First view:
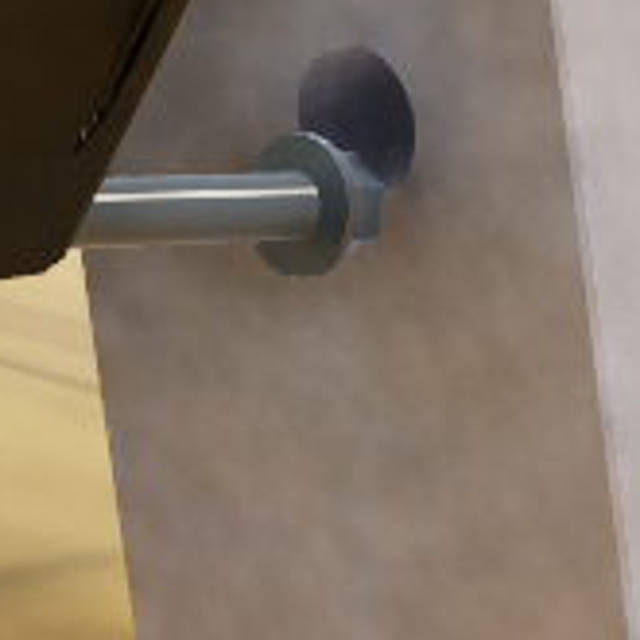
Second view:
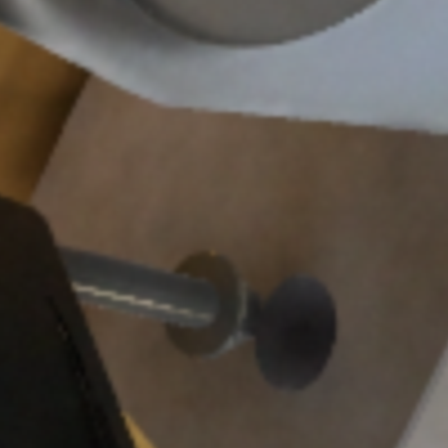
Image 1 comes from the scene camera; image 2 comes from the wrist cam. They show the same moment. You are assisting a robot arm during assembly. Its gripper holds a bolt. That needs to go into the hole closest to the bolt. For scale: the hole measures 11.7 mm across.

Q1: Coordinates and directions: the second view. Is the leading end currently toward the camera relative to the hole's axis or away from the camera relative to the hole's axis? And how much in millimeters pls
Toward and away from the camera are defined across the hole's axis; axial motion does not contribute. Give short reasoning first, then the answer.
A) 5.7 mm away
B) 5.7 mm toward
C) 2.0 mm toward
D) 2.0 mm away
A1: The second view: leading end at (238, 313), hole at (294, 332)
The first view: leading end at (353, 203), hole at (355, 121)
Let g be the gap along the axis, d the offset away from the second view's camera, and s the offset downward in the second view
s ≈ -0.1 mm
In the second view it looks 6.0 mm out along the axis: 0.75 g + 0.67 d = 6.0
In the first view it looks 5.7 mm across the axis (down is positive): 1.0 d - 0.07 s = 5.7
Solving: g = 2.9 mm, d = 5.7 mm
So: A
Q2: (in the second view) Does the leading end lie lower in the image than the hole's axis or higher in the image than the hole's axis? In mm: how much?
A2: higher, 0.1 mm
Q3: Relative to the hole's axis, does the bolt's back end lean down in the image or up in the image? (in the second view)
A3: down
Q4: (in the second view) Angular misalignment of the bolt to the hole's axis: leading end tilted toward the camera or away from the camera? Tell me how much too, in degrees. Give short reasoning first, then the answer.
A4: Leading end at (238, 313)
20 mm back along its center line: (103, 281)
If it were straight, that would be at (83, 263)
The difference has a component of 21.3 px toward the camera
At about 5.88 px/mm, that's 21.3 / 5.88 = 3.6 mm
Its back end leans asin(3.6 / 20) = 10° that way, so its leading end points away from the camera
So: away, 10°
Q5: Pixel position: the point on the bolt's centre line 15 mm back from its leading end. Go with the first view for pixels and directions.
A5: (206, 209)
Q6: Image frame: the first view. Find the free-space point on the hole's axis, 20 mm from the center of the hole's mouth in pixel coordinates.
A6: (162, 178)
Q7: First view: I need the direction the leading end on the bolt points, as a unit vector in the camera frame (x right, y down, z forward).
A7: [0.67, -0.02, 0.74]
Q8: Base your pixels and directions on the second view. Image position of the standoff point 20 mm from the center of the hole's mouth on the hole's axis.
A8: (139, 282)
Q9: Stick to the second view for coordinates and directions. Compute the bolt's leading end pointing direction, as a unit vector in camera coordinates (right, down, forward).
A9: [0.73, 0.32, 0.61]
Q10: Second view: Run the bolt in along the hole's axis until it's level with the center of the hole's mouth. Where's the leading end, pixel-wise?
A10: (259, 319)
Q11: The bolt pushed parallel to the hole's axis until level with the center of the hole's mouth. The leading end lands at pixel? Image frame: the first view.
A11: (380, 195)
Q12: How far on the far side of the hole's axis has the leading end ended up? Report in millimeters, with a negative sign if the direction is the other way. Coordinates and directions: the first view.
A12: -0.2
